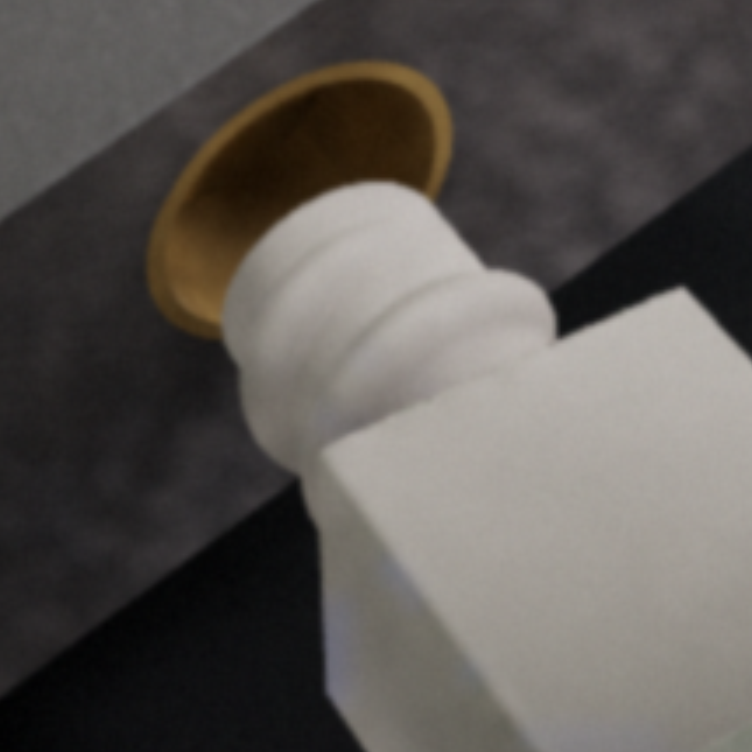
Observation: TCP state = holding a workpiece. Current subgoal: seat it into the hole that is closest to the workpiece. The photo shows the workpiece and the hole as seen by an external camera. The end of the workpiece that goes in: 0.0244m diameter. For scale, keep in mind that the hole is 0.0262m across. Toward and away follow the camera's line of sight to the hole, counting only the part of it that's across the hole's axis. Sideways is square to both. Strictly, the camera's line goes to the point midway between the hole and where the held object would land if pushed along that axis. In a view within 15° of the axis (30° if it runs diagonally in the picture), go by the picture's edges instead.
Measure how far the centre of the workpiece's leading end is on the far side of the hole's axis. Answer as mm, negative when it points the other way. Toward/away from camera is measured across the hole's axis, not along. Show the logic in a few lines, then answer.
Leading end at [330, 278], hole at [304, 205]
Gap along the axis ≈ 9.4 mm
Pushed straight in, it lands at [270, 205]
Its miss has a component of 22.0 px nearer to the camera
Scale that way ≈ 7.25 px/mm
Offset = 22.0 / 7.25 = 3.0 mm
Answer: -3.0
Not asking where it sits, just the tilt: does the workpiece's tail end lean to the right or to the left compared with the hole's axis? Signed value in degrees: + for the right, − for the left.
-1
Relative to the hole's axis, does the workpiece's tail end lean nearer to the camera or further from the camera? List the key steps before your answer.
Leading end at [330, 278]
30 mm back along its center line: [532, 539]
If it were straight, that would be at [546, 541]
The difference has a component of 9.0 px nearer to the camera
At about 5.97 px/mm, that's 9.0 / 5.97 = 1.5 mm
Its tail end leans asin(1.5 / 30) = 3° that way, so its leading end points further from the camera
Answer: nearer
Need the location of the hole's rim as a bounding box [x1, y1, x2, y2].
[166, 78, 435, 325]
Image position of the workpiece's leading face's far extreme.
[377, 333]
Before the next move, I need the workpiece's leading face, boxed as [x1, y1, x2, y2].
[218, 178, 437, 372]
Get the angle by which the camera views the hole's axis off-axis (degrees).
54°
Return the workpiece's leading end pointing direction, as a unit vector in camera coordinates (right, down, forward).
[-0.53, -0.64, 0.55]
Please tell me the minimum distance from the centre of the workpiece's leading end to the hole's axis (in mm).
3.7 mm
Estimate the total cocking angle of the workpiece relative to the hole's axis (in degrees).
3°
